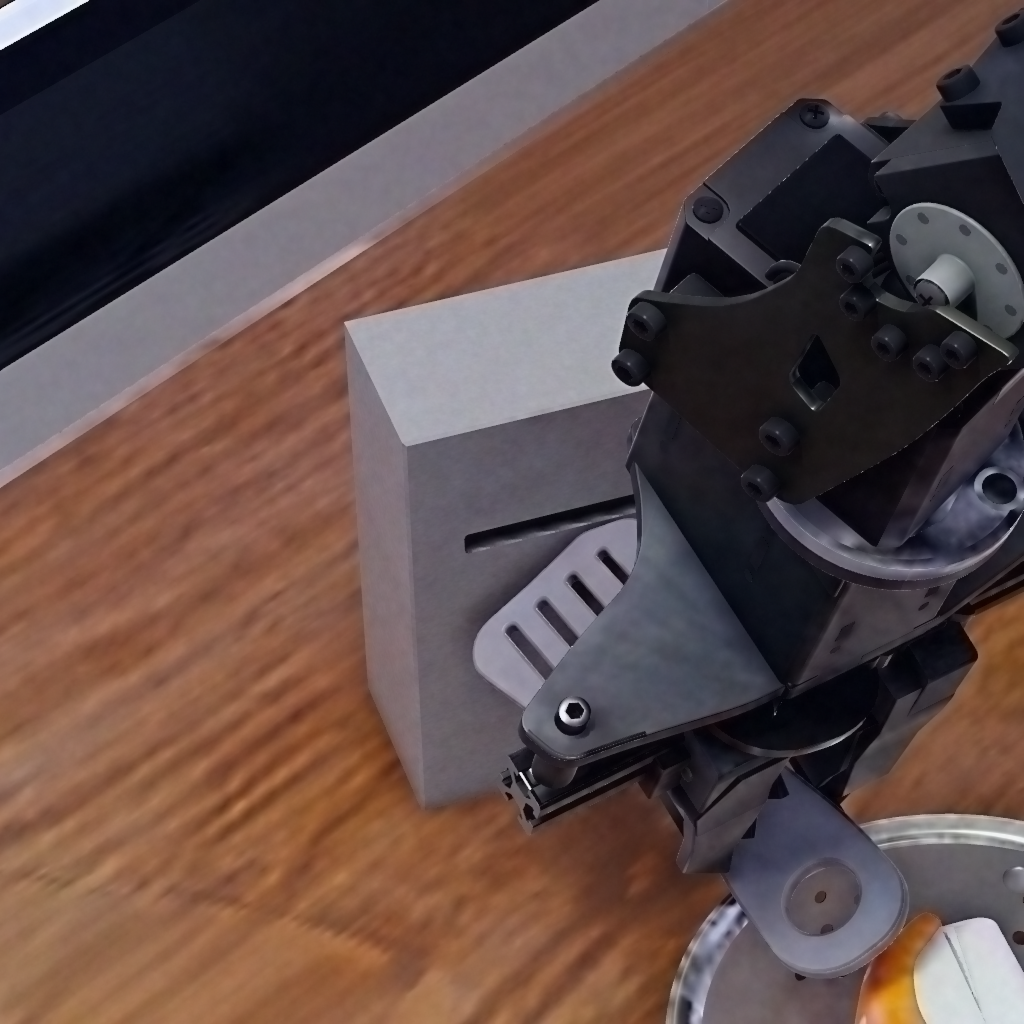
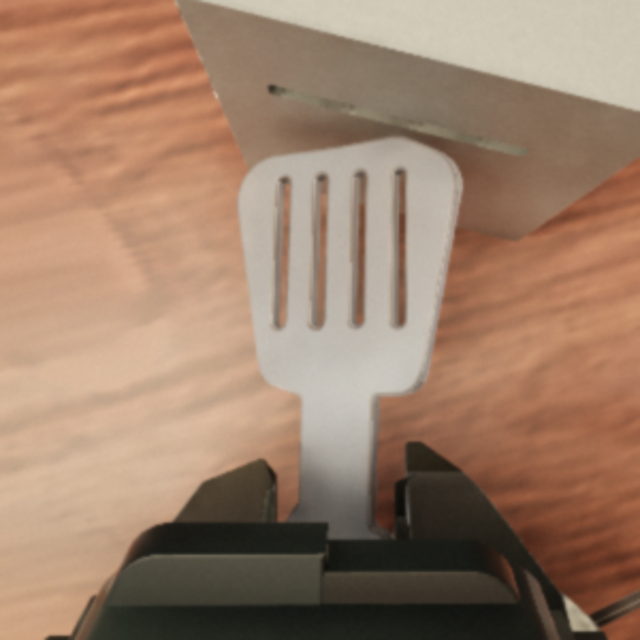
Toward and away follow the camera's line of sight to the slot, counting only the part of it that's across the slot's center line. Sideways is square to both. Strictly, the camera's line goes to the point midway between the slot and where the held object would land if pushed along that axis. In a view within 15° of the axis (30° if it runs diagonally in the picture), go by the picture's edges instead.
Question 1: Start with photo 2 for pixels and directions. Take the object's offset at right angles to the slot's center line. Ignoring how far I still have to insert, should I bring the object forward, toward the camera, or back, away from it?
I should bring it forward.
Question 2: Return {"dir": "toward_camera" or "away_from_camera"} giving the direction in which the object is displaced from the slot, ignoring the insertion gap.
{"dir": "away_from_camera"}
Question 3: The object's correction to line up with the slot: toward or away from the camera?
Toward
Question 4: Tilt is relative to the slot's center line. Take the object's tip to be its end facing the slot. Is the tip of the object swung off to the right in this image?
No.
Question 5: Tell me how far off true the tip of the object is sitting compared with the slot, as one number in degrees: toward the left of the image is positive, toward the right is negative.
12°
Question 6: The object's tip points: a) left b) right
a
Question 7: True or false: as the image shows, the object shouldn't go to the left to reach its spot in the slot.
True
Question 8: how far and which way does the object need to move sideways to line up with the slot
7.3 mm right
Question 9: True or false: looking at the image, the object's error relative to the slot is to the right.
False
